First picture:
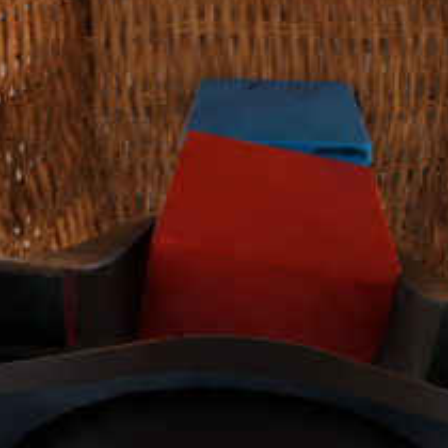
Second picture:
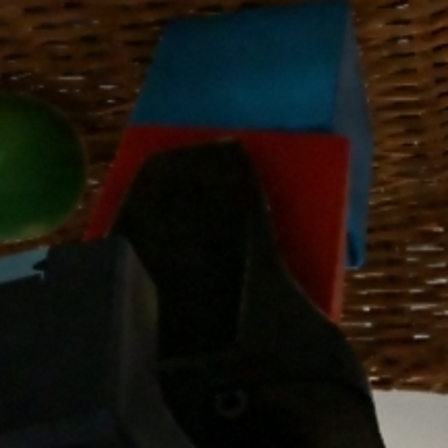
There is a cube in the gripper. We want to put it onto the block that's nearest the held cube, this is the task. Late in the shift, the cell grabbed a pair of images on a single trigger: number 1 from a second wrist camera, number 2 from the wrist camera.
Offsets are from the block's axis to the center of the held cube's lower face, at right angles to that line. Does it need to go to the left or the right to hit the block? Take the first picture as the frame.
right
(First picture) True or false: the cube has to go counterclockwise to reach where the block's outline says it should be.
True.
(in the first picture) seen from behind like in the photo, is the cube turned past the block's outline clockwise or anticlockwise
clockwise
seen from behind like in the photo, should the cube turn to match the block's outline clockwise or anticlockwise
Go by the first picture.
anticlockwise
